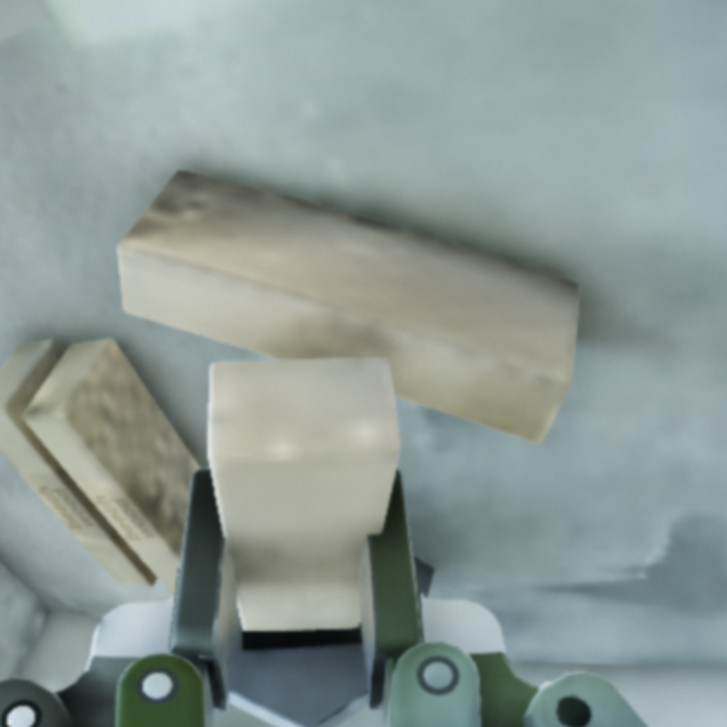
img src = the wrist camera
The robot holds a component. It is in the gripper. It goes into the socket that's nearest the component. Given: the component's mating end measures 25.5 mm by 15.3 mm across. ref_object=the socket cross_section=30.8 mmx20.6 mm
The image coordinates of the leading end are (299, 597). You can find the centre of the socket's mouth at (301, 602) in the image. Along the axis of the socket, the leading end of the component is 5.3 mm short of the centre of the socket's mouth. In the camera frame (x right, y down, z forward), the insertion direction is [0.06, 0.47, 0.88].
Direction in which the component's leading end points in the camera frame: [0.06, 0.53, 0.85]
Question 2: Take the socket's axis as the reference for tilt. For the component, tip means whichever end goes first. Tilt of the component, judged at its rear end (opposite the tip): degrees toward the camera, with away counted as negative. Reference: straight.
-4°
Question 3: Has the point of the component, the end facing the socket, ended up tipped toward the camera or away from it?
Toward the camera
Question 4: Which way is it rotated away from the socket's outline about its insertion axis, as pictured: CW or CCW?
CW
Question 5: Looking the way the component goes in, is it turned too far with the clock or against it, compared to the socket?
With it
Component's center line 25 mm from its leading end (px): (297, 553)
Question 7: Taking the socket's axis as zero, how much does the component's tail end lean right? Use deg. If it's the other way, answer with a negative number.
0
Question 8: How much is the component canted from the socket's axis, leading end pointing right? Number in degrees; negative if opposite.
0
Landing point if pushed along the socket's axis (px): (300, 604)
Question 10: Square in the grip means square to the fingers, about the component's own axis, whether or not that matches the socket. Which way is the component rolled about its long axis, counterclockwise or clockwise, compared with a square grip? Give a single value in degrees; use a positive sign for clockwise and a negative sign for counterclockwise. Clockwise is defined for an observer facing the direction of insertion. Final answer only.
-1
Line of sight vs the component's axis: 19°
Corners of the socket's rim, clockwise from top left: (231, 563), (366, 554), (374, 642), (234, 651)
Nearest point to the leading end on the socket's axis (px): (300, 596)
